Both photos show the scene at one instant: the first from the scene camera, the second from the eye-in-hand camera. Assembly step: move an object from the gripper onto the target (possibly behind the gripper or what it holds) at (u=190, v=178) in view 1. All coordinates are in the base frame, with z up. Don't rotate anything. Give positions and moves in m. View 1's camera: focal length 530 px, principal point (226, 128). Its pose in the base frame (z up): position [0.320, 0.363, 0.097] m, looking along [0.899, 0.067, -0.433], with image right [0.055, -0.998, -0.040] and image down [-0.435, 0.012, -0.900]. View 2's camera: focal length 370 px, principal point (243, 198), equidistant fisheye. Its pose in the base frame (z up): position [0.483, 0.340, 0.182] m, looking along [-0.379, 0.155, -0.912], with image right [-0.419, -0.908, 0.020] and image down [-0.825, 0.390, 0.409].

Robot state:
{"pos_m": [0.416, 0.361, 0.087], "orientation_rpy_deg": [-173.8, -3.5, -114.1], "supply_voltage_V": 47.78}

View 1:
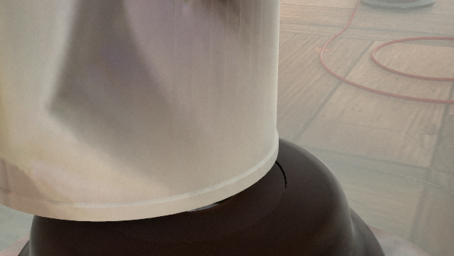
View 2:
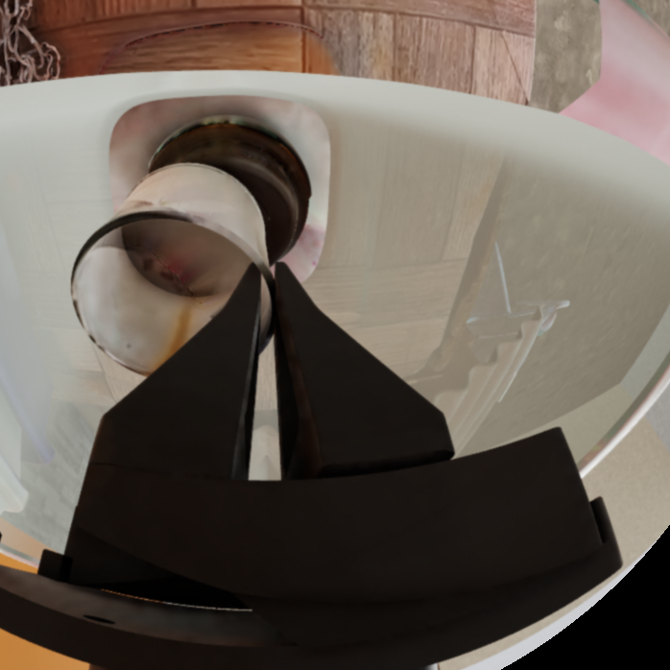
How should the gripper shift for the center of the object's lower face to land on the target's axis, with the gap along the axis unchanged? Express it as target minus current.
[-0.005, -0.013, 0.000]
